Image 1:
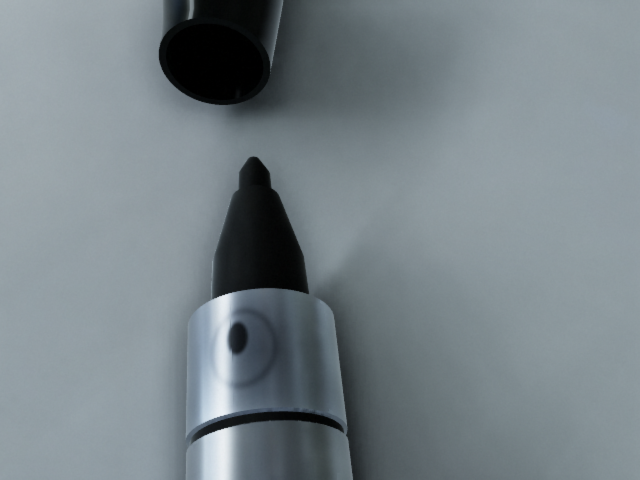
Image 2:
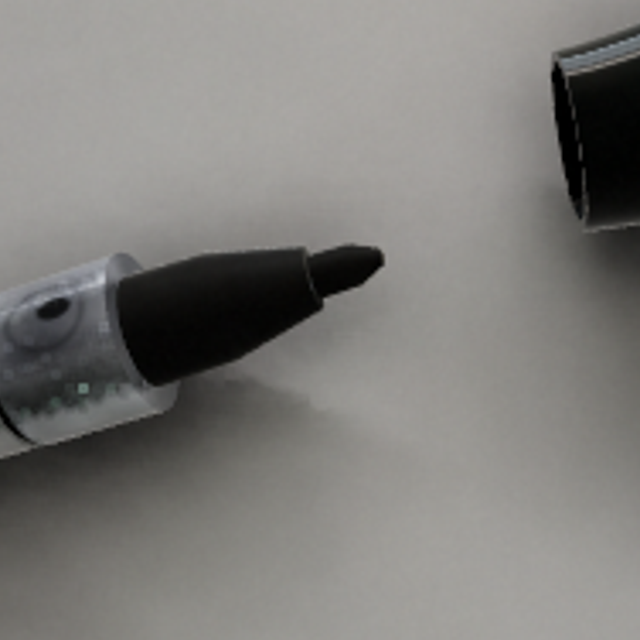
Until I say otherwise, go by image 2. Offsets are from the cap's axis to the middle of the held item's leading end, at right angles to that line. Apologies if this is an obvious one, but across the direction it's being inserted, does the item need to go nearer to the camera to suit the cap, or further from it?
further

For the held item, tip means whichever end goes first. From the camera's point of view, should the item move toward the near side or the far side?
Toward the far side.

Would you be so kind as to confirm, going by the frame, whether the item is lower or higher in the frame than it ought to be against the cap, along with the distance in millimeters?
Lower, 7 mm

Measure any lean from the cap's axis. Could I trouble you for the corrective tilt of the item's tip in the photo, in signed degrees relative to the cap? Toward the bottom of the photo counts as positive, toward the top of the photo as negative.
+7°

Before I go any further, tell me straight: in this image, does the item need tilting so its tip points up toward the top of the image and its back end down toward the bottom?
No

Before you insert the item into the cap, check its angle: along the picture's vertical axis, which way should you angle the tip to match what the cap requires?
Down

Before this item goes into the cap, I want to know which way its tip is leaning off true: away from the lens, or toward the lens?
Away from the lens
